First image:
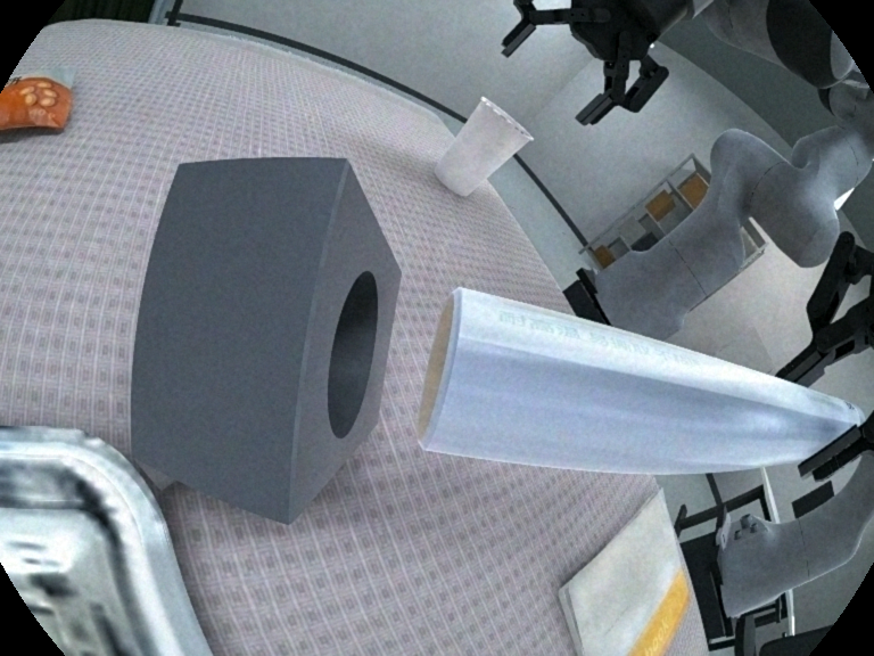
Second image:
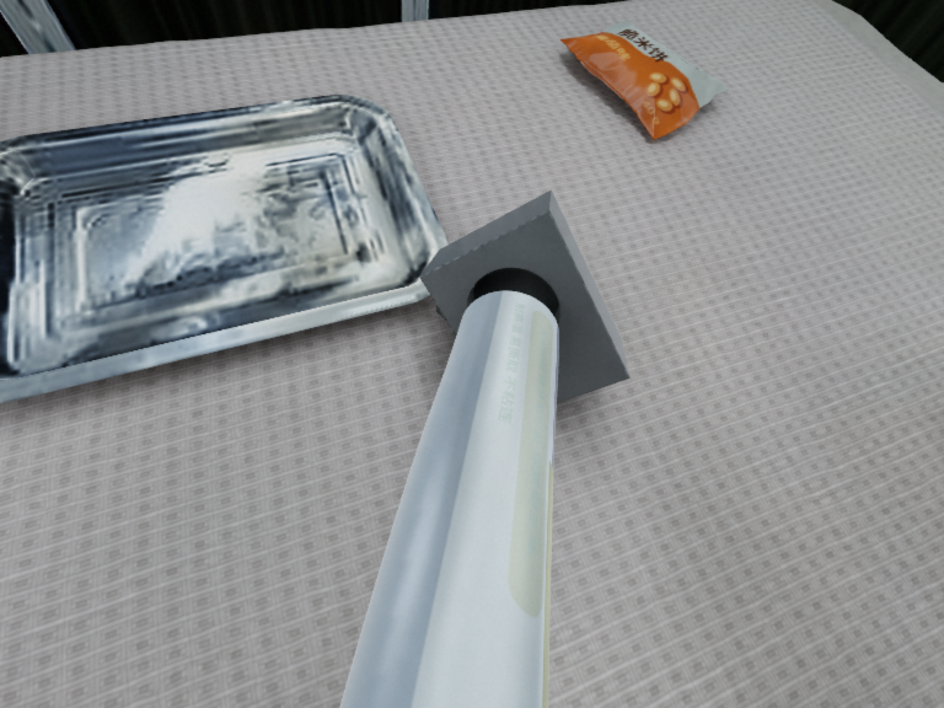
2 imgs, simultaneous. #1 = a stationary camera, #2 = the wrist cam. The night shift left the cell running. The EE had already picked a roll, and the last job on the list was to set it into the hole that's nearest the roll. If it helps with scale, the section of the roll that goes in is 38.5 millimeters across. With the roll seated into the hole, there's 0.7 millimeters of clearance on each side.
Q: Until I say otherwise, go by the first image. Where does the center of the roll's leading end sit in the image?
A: (432, 366)
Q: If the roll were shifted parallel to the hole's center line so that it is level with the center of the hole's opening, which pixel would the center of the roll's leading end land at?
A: (357, 353)
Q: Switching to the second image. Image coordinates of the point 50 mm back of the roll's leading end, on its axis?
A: (495, 421)
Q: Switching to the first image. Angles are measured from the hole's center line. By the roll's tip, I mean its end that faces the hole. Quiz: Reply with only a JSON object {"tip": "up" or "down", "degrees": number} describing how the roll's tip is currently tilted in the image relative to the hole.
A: {"tip": "up", "degrees": 2}
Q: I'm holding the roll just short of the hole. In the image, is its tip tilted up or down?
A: Up
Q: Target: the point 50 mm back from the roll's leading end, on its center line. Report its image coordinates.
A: (612, 399)
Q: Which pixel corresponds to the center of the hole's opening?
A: (357, 354)
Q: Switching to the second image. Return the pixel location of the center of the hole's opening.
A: (512, 312)
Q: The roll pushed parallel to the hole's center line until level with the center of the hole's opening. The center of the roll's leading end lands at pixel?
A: (513, 312)
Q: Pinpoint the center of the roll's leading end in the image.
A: (509, 331)
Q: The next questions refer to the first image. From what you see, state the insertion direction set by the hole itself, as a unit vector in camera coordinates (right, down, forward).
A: [-0.99, -0.16, 0.02]
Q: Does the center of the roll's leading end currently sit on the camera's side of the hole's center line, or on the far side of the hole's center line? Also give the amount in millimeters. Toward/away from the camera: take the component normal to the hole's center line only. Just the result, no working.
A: far side, 0.1 mm
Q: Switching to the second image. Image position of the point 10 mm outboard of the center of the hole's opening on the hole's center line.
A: (510, 323)
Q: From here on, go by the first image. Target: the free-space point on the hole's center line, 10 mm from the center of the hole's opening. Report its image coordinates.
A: (398, 362)
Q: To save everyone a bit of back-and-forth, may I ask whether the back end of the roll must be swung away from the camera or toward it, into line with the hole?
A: Toward
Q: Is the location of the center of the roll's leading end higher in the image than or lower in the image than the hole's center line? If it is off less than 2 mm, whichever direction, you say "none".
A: none
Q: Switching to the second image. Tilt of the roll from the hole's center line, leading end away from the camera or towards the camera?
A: towards
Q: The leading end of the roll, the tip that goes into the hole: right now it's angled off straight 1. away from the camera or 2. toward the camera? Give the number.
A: 2
